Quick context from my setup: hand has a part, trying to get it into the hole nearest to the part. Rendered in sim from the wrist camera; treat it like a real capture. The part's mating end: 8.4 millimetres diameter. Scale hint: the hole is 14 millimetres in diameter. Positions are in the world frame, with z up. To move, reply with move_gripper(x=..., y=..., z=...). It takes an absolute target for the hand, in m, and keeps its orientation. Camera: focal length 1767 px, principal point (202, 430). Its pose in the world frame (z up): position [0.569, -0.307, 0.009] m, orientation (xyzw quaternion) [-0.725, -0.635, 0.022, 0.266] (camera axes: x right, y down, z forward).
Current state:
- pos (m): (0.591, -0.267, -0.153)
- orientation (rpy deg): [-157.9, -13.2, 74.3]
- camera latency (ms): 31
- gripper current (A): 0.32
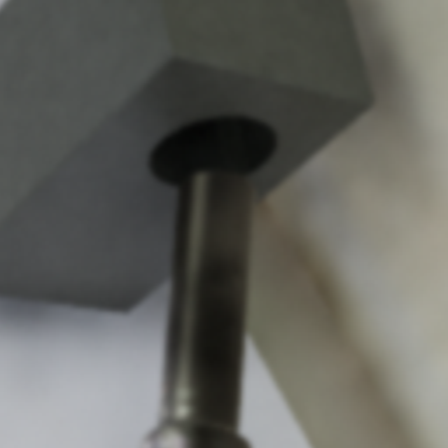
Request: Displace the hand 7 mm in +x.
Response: move_gripper(x=0.598, y=-0.267, z=-0.153)
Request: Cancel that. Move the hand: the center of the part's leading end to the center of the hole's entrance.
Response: move_gripper(x=0.588, y=-0.268, z=-0.150)
